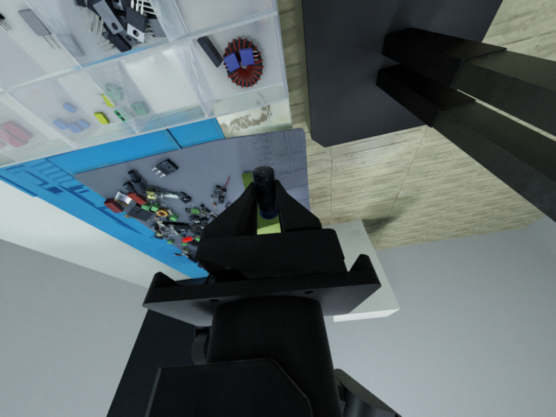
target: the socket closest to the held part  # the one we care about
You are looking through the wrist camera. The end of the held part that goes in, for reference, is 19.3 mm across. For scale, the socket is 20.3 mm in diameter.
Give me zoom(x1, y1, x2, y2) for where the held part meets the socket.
zoom(210, 150, 310, 250)
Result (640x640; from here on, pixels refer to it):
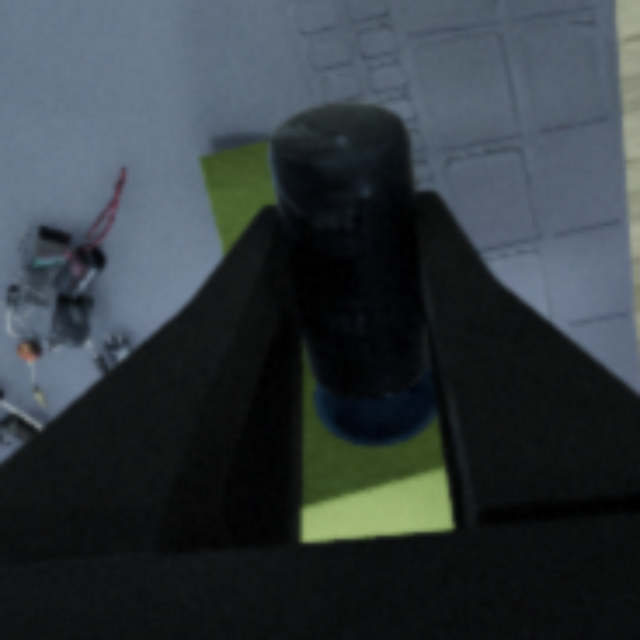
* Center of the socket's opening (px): (379, 393)
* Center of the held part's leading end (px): (372, 366)
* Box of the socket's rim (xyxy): [321, 348, 436, 440]
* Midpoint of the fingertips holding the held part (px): (354, 232)
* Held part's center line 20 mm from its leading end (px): (355, 259)
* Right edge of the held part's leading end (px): (431, 356)
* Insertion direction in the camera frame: [0.05, 0.63, 0.78]
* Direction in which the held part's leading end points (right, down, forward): [0.08, 0.76, 0.64]
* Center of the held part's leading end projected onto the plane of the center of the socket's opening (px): (383, 442)
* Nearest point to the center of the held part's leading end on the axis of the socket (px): (367, 315)
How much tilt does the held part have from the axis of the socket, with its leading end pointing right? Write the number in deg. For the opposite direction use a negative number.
0
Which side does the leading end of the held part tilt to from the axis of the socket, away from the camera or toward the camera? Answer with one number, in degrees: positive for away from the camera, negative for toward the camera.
-11
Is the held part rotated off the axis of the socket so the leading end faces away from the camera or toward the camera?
Toward
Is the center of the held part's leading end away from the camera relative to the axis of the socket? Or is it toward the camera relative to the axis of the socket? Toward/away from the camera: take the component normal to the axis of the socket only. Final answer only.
Toward
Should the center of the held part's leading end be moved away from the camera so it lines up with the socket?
Yes
